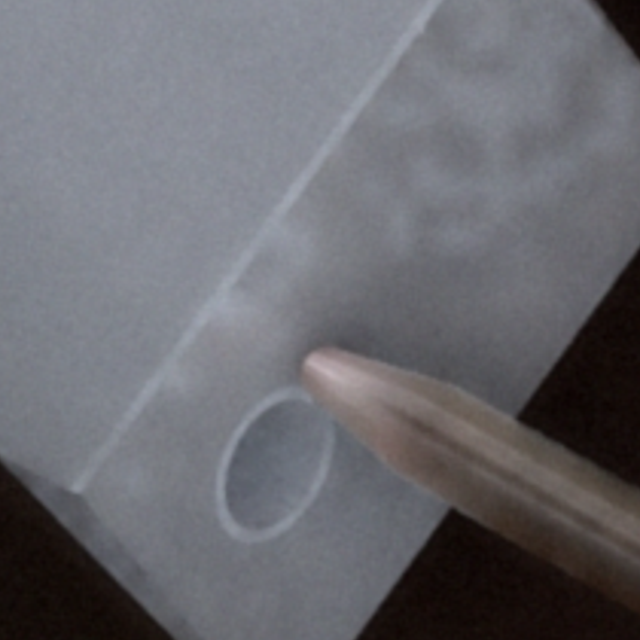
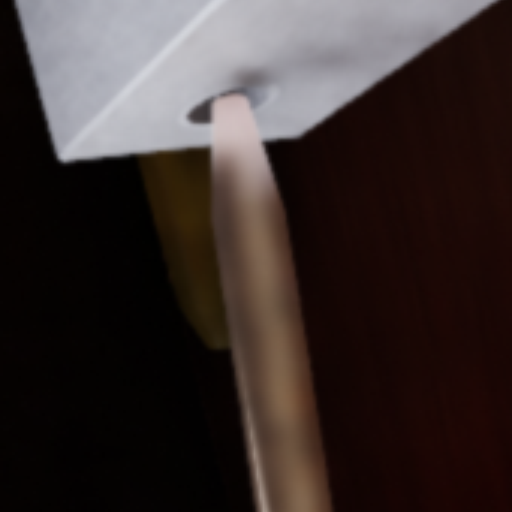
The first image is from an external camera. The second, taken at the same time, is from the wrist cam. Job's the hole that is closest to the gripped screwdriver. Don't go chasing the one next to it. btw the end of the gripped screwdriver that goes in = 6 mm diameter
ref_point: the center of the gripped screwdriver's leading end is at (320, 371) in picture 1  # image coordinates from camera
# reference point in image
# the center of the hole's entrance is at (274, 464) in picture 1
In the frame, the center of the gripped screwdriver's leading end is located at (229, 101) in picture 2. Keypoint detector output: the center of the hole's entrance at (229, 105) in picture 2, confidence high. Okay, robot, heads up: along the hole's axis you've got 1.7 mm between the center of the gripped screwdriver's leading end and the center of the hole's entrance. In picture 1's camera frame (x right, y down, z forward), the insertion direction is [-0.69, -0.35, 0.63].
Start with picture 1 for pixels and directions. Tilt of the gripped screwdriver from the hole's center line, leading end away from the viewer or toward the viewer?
Away
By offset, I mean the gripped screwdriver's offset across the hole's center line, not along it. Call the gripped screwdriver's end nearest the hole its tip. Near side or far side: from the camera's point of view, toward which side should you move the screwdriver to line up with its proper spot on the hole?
Far side
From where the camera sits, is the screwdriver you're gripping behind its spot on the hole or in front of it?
In front
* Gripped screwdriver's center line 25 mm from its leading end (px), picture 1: (595, 527)
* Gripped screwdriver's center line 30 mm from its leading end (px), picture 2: (285, 457)
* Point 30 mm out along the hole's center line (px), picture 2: (331, 424)
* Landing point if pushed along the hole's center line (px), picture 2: (223, 83)
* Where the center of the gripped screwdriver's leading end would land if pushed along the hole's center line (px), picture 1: (299, 360)
